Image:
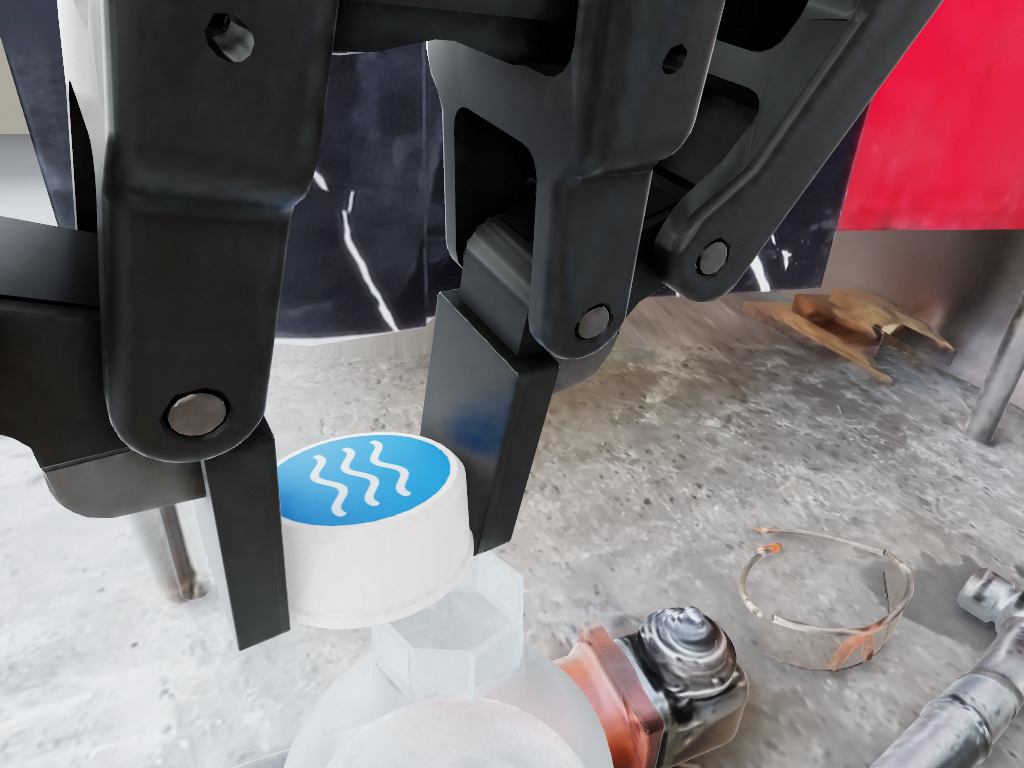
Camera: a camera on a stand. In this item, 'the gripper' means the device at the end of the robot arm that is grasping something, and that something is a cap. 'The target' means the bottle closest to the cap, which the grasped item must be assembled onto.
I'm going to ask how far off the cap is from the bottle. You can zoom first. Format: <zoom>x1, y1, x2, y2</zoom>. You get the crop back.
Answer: <zoom>30, 158, 640, 768</zoom>
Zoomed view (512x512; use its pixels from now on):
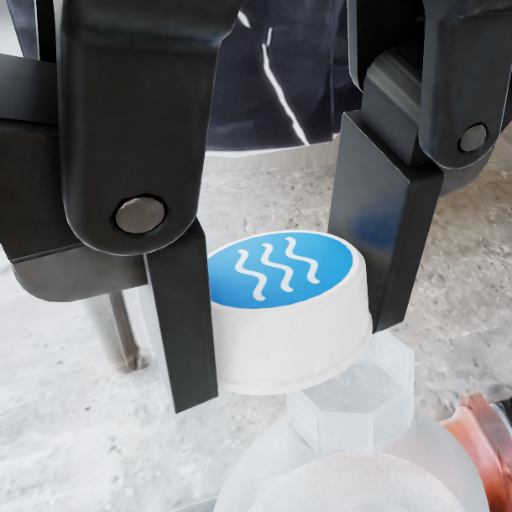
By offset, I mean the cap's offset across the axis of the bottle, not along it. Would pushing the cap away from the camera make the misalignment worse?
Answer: No
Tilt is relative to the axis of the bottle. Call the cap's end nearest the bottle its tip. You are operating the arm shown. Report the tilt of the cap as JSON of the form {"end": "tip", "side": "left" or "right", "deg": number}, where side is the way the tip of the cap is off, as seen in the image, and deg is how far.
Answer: {"end": "tip", "side": "right", "deg": 3}
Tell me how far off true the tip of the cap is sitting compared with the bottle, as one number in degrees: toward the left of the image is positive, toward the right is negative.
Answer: -3°
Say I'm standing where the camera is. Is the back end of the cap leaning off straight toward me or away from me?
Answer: Away
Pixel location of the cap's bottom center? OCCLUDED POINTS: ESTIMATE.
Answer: (285,333)
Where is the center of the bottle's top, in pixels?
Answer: (352,367)
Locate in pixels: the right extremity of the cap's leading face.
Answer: (372,322)
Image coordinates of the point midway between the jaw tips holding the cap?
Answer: (279,324)
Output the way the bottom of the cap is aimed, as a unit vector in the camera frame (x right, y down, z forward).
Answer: [0.02, 0.93, 0.36]
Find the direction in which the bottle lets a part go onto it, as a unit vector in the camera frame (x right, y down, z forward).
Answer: [-0.05, 0.89, 0.46]
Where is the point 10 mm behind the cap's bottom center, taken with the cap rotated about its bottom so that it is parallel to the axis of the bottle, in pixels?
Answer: (282,289)
